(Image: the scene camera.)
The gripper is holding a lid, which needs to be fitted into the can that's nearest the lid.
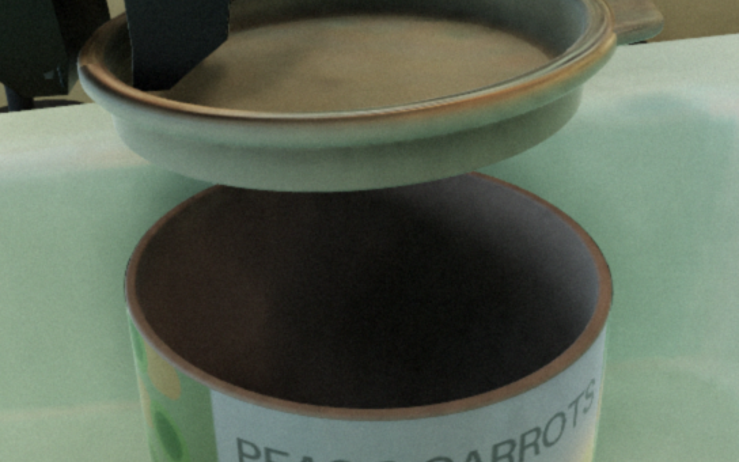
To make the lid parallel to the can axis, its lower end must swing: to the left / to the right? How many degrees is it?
left, 1 deg

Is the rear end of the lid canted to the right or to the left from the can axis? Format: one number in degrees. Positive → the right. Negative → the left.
-1

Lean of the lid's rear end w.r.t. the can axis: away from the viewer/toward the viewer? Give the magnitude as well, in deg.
away, 1 deg

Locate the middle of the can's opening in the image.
[354, 257]

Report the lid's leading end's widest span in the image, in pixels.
469 px

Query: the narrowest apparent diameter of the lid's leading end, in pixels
170 px

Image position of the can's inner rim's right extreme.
[592, 255]

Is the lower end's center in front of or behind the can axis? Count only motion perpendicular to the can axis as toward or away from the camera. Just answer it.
behind

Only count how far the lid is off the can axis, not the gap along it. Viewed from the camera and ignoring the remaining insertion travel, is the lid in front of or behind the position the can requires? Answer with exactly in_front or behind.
behind

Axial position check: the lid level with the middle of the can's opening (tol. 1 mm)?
no

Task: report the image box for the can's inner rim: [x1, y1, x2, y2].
[135, 160, 597, 406]

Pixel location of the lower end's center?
[335, 89]

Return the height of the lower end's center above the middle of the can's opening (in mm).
22.4 mm

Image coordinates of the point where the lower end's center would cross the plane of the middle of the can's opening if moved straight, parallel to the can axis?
[340, 238]

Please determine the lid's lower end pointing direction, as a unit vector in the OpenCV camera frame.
[0.13, 0.90, 0.41]
